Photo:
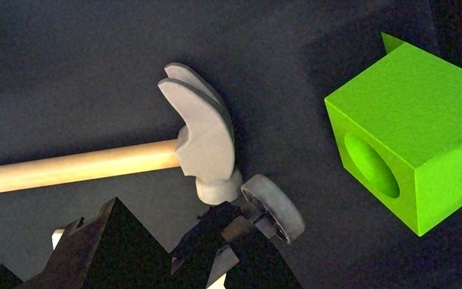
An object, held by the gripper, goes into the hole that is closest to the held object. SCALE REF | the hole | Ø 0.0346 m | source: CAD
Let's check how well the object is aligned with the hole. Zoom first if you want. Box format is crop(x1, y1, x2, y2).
crop(182, 9, 462, 289)
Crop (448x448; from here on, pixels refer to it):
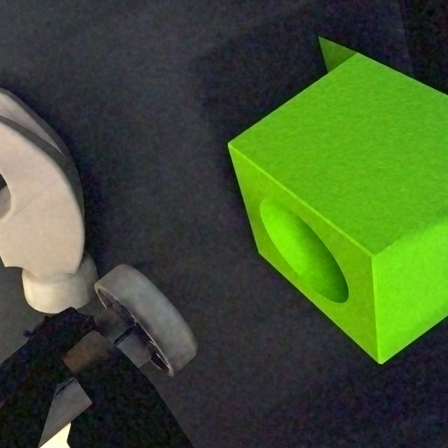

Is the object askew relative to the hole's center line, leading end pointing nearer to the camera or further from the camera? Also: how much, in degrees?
7 deg further

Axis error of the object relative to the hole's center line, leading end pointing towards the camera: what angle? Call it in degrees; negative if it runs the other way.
-7

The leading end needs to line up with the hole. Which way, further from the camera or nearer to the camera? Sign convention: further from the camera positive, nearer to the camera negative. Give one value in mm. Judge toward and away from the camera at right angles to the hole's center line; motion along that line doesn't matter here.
-0.3

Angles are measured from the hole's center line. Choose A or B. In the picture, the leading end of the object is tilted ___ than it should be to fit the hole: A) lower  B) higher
B

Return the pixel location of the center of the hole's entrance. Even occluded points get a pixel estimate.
[301, 251]

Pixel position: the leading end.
[159, 306]

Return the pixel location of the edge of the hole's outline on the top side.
[262, 201]

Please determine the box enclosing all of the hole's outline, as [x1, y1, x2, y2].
[259, 199, 348, 302]

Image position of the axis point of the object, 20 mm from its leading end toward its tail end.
[104, 354]

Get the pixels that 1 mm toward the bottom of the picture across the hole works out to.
3.7

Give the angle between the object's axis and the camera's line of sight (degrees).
78

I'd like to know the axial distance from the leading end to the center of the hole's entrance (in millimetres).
40.9

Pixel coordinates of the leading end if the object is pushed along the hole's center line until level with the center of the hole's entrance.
[278, 222]

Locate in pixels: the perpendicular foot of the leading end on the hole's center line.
[181, 336]

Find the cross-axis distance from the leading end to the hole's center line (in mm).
10.1
